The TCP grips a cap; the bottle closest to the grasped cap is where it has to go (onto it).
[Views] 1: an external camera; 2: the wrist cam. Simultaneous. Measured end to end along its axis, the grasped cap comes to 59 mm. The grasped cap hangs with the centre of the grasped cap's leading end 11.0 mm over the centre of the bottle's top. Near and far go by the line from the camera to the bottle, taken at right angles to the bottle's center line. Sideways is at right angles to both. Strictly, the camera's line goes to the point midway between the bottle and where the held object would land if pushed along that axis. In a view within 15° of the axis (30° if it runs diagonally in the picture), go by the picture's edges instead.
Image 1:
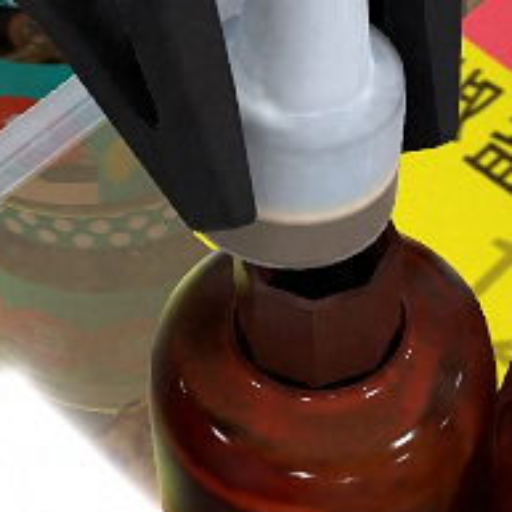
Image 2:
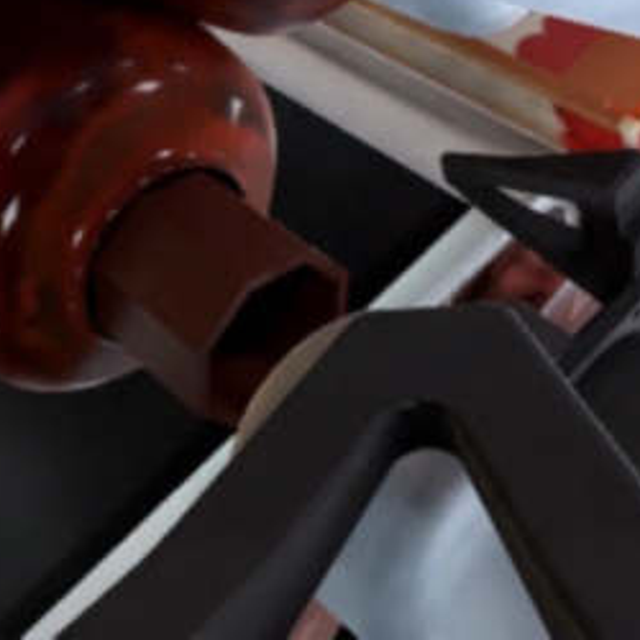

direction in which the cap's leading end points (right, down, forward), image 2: [-0.57, -0.42, 0.71]
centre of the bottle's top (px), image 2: (274, 343)
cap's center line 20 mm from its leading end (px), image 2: (477, 543)
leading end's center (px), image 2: (337, 428)
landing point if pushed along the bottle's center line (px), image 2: (267, 370)
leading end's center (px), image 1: (287, 192)
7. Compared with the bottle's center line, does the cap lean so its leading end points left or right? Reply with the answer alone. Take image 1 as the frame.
left
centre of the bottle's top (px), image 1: (316, 240)
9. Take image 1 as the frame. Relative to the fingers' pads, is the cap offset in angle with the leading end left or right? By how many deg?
right, 1°
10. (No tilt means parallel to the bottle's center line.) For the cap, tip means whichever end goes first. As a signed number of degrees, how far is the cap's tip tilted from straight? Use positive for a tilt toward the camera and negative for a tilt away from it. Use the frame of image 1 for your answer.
+7°
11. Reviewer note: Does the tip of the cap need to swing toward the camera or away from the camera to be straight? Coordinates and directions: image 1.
The tip needs to swing 7° away from the camera.
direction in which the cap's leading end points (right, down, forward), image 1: [0.01, 0.63, 0.77]
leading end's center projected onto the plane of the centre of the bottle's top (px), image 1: (289, 242)
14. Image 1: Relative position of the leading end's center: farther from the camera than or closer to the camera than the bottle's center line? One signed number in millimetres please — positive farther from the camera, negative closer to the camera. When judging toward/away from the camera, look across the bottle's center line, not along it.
-0.2
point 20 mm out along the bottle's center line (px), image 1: (313, 146)
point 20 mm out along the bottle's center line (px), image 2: (412, 452)
